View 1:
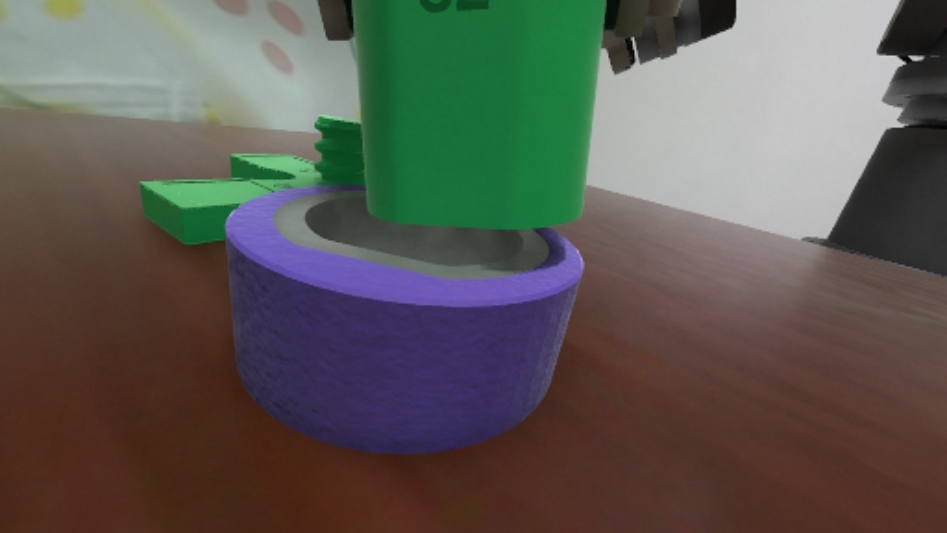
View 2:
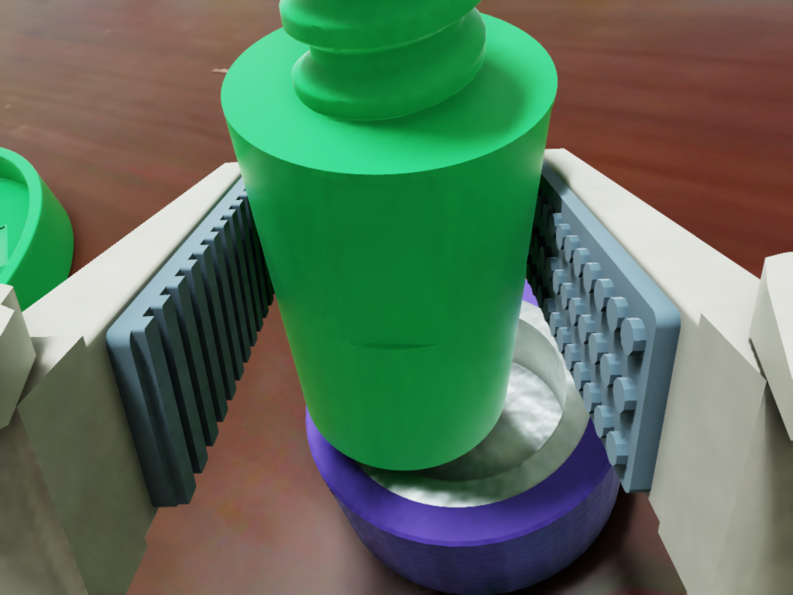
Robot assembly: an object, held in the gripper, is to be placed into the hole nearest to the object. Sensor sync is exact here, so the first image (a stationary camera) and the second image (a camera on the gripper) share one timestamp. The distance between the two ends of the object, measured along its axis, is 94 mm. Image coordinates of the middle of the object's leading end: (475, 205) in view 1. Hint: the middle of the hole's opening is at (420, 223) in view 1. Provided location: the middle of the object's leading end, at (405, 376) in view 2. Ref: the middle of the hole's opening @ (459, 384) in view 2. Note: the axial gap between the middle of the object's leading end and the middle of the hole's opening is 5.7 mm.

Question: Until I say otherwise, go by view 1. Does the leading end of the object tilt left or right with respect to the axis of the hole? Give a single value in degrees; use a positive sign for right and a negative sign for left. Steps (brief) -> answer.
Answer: Leading end at (475, 205)
30 mm back along its center line: (478, 36)
If it were straight, that would be at (503, 36)
The difference has a component of 25.0 px left
At about 5.73 px/mm, that's 25.0 / 5.73 = 4.4 mm
Its tail end leans asin(4.4 / 30) = 8° that way, so its leading end points right
Answer: 8

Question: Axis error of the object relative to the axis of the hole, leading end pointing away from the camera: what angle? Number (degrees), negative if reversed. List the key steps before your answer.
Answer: If it were straight, the object would be seen about 77° from end-on
It's seen about 80° from end-on
Its tail end leans 80 - 77 = 3° away from the camera, so its leading end points toward the camera
Answer: -3

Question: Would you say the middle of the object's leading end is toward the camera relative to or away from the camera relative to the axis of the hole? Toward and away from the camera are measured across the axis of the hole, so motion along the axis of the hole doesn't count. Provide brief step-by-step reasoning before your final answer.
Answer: View 1: leading end at (475, 205), hole at (420, 223)
View 2: leading end at (405, 376), hole at (459, 384)
Let g be the gap along the axis, d the offset away from view 1's camera, and s the offset to the right in view 1
s ≈ 10.6 mm
In view 1 it looks 4.9 mm out along the axis: 0.96 g + 0.28 d - 0.02 s = 4.9
In view 2 it looks 3.8 mm out along the axis: 0.58 g - 0.81 d - 0.04 s = 3.8
Solving: g = 5.7 mm, d = -1.2 mm
Answer: Toward
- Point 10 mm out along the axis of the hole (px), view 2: (453, 355)
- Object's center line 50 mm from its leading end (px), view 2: (394, 181)
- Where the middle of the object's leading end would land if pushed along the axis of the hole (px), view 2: (410, 391)
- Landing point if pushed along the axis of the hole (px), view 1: (470, 232)

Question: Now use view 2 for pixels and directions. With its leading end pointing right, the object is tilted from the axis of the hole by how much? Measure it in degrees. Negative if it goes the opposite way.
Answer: -8

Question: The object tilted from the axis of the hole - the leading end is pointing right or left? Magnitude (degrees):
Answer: Left, 8°
